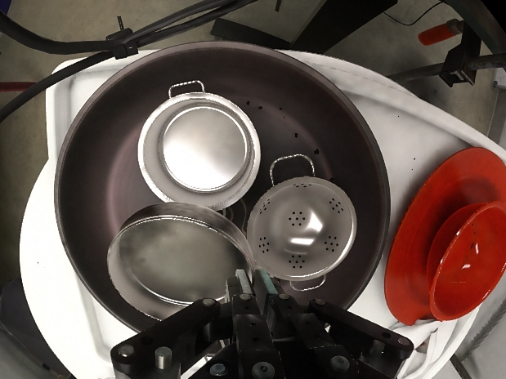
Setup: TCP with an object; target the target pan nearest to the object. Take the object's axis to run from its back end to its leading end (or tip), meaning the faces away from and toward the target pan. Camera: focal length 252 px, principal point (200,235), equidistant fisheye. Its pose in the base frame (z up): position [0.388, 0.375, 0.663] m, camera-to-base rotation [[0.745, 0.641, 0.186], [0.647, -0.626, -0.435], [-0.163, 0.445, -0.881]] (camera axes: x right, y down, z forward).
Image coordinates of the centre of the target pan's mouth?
(211,242)

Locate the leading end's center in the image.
(182,261)

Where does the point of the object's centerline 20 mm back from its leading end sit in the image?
(177,280)

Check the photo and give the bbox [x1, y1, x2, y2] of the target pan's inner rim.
[58, 47, 385, 355]

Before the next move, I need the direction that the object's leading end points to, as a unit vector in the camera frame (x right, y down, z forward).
[0.11, -0.56, 0.82]

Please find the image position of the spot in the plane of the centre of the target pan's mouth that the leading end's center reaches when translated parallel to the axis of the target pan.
(192,238)

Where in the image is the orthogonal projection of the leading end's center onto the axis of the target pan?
(205,265)

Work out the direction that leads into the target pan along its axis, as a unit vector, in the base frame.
[0.00, 0.00, -1.00]

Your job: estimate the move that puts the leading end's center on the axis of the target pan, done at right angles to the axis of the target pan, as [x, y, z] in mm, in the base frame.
[13.2, 9.2, 0.0]

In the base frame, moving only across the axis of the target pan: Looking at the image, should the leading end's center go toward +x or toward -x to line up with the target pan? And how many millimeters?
13.2 mm +x

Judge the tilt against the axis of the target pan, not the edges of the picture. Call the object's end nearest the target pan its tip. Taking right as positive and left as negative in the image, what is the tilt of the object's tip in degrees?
-5°

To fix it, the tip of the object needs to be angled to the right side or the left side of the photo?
It needs to be angled to the right side.

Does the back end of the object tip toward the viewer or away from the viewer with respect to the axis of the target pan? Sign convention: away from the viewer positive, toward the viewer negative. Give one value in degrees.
7

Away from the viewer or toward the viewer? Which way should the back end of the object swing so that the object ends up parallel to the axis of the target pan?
Toward

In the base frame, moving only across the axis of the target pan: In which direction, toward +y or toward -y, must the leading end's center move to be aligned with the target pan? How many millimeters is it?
9.2 mm +y
